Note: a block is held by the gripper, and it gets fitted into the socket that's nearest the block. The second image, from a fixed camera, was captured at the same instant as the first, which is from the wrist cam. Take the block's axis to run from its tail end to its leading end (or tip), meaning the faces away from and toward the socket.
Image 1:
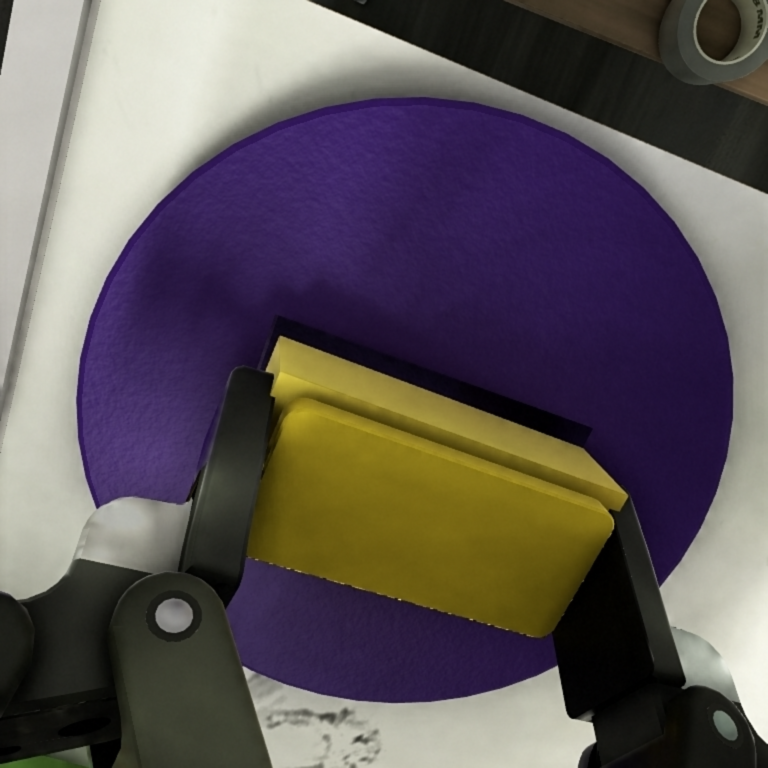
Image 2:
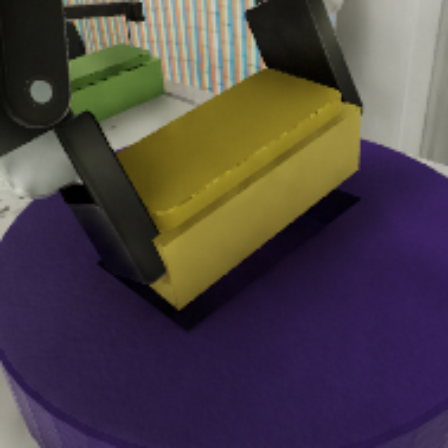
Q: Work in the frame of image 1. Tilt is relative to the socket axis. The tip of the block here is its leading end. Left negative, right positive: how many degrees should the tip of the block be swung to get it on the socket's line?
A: 7.3°
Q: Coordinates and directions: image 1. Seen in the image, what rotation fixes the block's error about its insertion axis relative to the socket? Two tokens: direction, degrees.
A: anticlockwise 3.0
